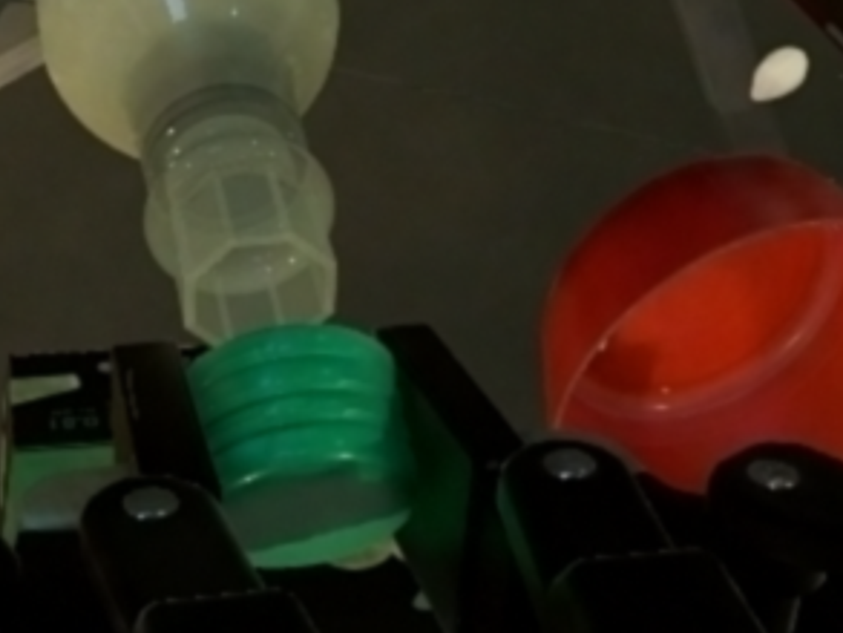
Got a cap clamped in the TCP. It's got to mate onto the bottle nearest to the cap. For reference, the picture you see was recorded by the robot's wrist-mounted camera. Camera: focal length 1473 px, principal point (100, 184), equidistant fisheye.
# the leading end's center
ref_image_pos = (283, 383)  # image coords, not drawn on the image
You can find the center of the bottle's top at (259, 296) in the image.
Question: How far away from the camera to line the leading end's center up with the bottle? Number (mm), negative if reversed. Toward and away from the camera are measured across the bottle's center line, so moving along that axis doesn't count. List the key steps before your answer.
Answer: Leading end at (283, 383), bottle at (259, 296)
Gap along the axis ≈ 18.3 mm
Pushed straight on, it lands at (257, 280)
Its miss has a component of 15.5 px closer to the camera
Scale that way ≈ 6.15 px/mm
Offset = 15.5 / 6.15 = 2.5 mm
Final answer: 2.5
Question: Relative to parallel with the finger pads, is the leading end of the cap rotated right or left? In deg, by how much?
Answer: 0°
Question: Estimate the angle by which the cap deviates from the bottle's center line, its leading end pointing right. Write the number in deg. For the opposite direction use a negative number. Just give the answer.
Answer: 3
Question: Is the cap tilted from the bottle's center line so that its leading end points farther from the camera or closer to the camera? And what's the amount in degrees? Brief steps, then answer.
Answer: Leading end at (283, 383)
10 mm back along its center line: (296, 461)
If it were straight, that would be at (298, 447)
The difference has a component of 15.0 px farther from the camera
At about 6.19 px/mm, that's 15.0 / 6.19 = 2.4 mm
Its rear end leans asin(2.4 / 10) = 14° that way, so its leading end points closer to the camera
Final answer: Closer, 14°
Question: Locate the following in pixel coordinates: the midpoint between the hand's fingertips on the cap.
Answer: (273, 408)
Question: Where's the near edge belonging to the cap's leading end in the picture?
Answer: (266, 323)
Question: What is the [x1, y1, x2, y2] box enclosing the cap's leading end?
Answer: [170, 318, 395, 441]
